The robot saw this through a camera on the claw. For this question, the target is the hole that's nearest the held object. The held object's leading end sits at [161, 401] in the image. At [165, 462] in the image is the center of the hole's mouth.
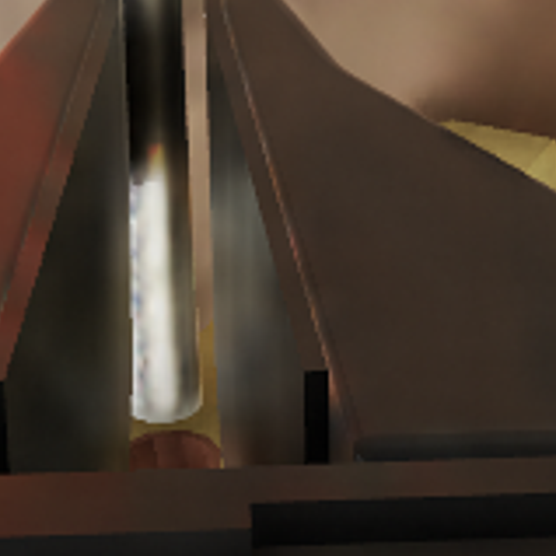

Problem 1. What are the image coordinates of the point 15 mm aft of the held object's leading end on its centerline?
[154, 213]
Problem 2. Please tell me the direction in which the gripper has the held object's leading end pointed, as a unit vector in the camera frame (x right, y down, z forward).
[0.00, 0.87, 0.49]
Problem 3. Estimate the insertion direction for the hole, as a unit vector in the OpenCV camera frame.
[0.13, 0.83, 0.53]
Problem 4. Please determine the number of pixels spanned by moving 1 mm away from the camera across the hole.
8.8
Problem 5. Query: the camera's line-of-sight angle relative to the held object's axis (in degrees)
57
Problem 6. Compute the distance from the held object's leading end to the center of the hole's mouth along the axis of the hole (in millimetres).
1.4
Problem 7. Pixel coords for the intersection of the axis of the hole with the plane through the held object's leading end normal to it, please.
[162, 445]
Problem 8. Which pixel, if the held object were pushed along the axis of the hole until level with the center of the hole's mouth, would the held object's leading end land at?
[165, 417]
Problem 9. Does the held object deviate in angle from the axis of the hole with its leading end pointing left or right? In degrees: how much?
8° left
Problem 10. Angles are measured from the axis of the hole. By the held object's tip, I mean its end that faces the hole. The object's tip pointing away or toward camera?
toward
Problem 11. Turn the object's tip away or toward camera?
away
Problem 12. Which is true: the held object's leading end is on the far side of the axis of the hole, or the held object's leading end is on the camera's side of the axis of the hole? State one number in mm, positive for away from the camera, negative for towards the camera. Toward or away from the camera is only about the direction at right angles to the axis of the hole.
5.1
